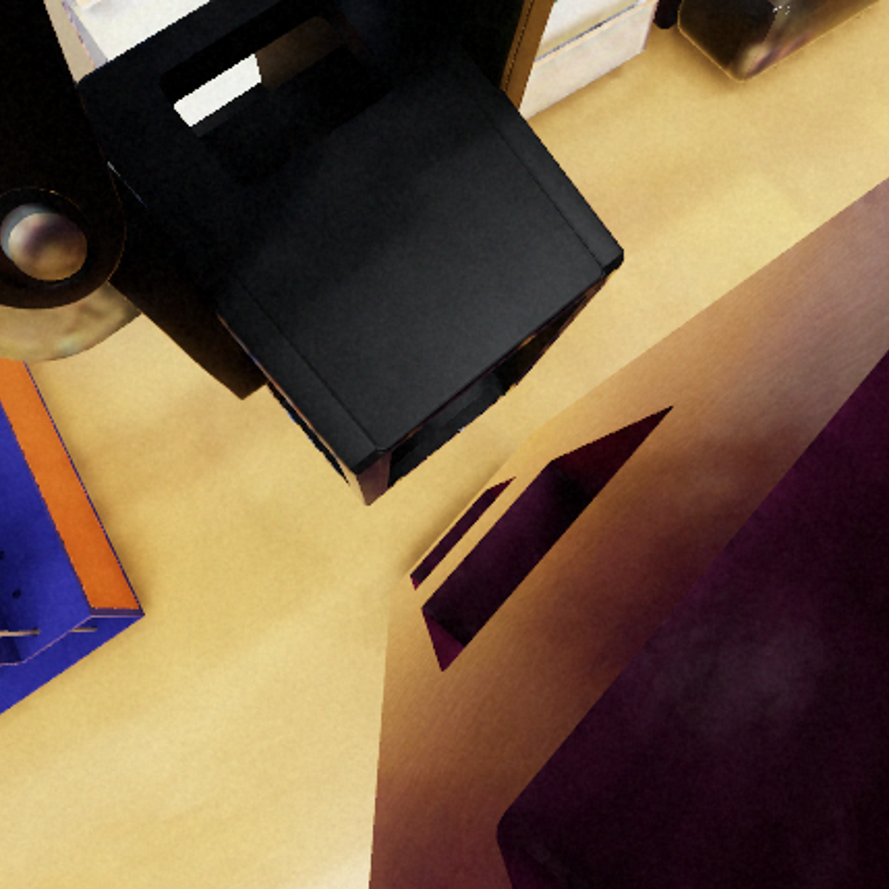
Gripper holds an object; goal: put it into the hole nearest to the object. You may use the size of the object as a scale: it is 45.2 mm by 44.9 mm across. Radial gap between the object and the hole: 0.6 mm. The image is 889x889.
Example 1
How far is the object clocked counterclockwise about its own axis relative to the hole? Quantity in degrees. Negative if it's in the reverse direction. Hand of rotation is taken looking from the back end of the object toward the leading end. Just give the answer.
2.4
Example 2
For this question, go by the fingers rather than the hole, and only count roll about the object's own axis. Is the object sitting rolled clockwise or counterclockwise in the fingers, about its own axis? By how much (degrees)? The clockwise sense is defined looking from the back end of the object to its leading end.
counterclockwise, 0.6°
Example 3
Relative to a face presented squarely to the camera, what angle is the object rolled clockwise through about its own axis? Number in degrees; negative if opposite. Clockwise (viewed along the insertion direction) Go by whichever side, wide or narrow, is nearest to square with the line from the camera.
-18.9
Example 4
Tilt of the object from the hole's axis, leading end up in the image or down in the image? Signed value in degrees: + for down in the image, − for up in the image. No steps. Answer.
7.9
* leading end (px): (464, 415)
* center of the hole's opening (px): (513, 533)
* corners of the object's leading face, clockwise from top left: (354, 478), (632, 254), (519, 384), (366, 508)
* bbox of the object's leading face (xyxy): [354, 254, 632, 508]
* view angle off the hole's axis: 78.3°
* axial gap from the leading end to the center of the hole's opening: 20.5 mm
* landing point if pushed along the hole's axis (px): (551, 496)
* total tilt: 8.2°
